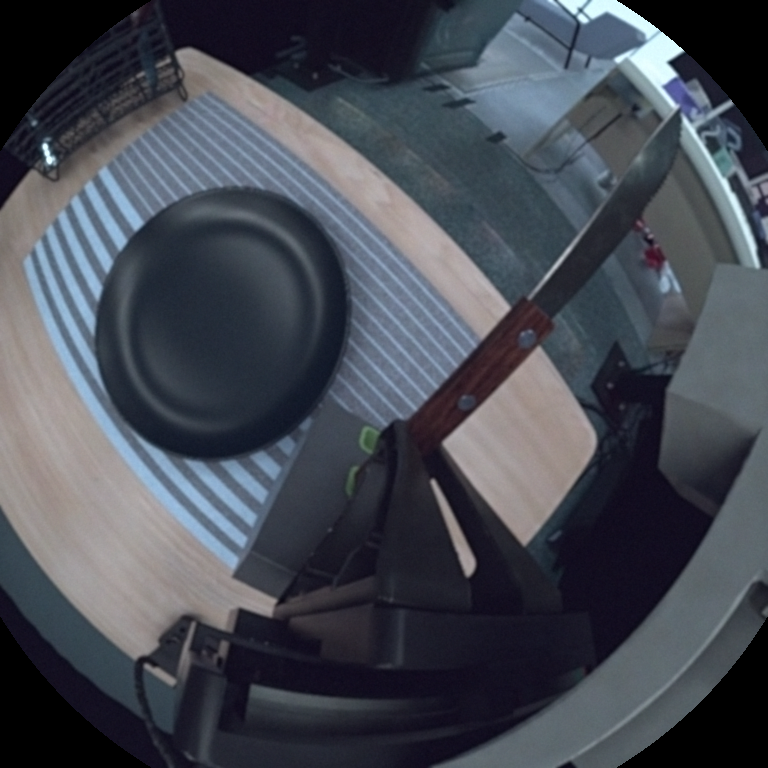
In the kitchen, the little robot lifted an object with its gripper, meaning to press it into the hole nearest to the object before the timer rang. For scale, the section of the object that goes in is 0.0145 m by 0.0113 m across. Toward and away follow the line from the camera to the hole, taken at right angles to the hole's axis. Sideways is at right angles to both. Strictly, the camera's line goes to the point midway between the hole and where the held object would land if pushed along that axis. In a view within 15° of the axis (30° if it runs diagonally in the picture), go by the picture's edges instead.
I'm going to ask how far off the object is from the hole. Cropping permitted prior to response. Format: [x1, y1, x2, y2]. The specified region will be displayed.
[280, 410, 460, 590]
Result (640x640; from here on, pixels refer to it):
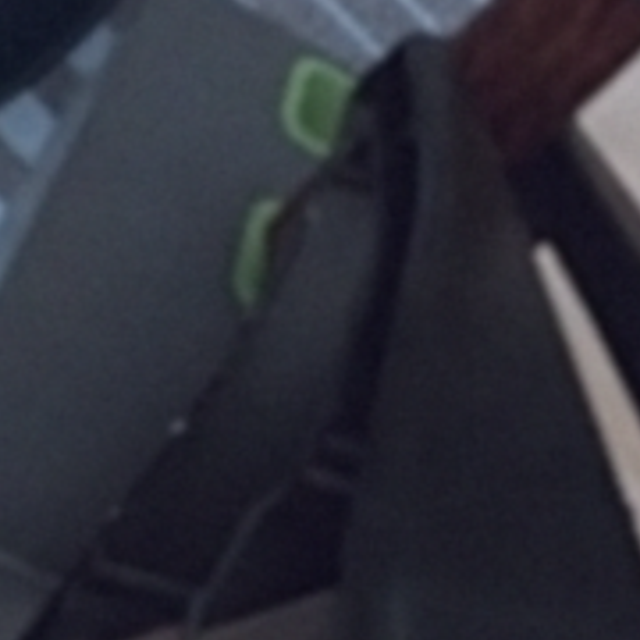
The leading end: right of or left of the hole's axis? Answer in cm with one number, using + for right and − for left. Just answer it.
-0.26
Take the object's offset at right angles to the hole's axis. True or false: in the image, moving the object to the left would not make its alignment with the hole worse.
False
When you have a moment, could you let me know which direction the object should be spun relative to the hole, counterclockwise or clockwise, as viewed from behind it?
Clockwise
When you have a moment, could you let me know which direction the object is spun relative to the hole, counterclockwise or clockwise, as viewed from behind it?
Counterclockwise
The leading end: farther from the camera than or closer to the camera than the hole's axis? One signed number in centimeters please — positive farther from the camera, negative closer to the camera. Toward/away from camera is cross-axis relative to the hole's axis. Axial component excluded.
-0.71
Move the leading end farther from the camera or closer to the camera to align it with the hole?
farther
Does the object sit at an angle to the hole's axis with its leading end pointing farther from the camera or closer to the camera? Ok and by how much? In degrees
farther, 4.2 degrees
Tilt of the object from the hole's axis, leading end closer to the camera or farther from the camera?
farther
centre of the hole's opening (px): (322, 284)
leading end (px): (307, 270)
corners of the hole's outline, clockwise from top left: (269, 205), (392, 272), (379, 364), (244, 296)
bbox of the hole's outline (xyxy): [244, 205, 392, 364]
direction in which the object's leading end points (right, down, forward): [-0.54, 0.67, 0.52]
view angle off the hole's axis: 47.1 degrees
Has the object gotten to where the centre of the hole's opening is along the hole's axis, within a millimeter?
no
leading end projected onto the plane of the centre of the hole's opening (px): (281, 296)
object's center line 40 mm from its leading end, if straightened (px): (505, 65)
